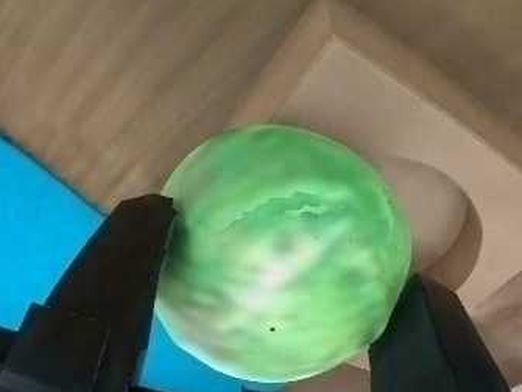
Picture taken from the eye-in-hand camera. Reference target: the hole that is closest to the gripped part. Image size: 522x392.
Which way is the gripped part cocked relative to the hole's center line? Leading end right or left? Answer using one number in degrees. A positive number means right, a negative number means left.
-1.9
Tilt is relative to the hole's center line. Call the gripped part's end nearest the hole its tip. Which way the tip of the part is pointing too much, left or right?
It points too much to the left.
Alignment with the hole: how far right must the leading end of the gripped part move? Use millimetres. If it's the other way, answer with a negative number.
+24.1
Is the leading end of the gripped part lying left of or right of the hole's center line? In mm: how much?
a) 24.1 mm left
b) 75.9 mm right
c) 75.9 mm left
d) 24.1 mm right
a
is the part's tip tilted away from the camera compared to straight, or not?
yes
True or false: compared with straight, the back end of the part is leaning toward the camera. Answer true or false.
true
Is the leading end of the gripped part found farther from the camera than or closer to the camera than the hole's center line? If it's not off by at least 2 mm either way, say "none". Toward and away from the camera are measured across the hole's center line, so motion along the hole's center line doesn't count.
closer
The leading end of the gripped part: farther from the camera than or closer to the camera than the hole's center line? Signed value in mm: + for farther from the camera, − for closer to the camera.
-16.1
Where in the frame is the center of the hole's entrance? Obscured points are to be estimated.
(371,256)
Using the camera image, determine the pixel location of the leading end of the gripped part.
(275,250)
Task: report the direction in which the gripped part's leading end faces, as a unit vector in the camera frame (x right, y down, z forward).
[-0.04, -0.57, 0.82]
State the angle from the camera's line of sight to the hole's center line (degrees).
45.8 degrees
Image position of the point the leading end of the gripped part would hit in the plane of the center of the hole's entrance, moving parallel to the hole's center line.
(275,219)
